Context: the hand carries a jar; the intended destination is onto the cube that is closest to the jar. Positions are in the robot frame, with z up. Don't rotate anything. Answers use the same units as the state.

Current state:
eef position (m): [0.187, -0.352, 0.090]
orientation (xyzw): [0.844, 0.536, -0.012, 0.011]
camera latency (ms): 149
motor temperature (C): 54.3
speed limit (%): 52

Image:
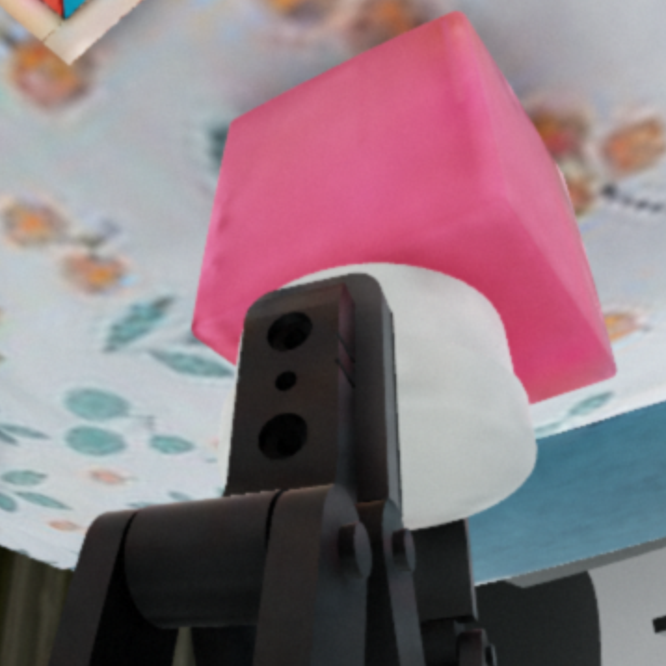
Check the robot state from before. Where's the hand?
[0.187, -0.352, 0.090]
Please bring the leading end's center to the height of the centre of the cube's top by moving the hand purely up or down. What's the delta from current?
[0.000, 0.000, -0.003]
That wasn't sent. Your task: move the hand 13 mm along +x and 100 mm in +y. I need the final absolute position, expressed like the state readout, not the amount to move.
[0.200, -0.252, 0.090]
